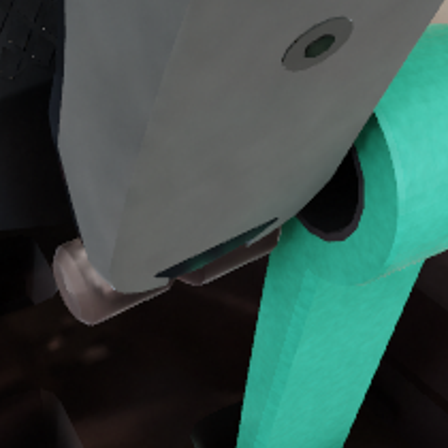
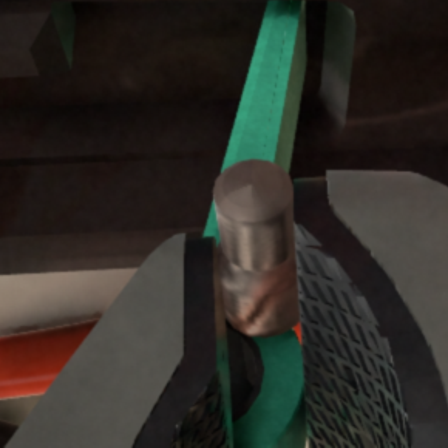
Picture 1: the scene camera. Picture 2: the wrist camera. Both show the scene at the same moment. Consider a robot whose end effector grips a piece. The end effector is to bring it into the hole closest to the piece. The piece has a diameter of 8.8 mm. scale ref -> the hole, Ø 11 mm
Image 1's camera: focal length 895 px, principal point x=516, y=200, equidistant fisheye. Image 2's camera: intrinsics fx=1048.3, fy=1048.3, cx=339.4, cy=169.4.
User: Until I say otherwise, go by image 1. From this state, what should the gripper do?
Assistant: Tilt the piece's back end 5° toward the top of the picture and 3° toward the viewer, pivoting on its leading end. Move the piece 0.12 cm toward the top of the picture and 0.94 cm toward the viewer. Then slide it straight in.
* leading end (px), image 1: x=259, y=203
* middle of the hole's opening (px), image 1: x=316, y=171
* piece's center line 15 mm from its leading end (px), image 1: x=119, y=265
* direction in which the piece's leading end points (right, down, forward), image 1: [0.66, -0.35, 0.67]
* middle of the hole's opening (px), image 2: x=201, y=372
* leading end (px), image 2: x=265, y=304
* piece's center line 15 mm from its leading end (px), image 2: x=256, y=219
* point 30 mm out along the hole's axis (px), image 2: x=161, y=221
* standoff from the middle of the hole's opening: 0.08 cm
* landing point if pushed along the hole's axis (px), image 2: x=266, y=308
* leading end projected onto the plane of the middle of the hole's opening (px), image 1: x=267, y=201

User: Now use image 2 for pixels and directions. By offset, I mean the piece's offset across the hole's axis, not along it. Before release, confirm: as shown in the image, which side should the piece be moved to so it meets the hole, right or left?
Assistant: Left

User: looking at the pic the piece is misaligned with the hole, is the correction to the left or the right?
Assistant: to the left
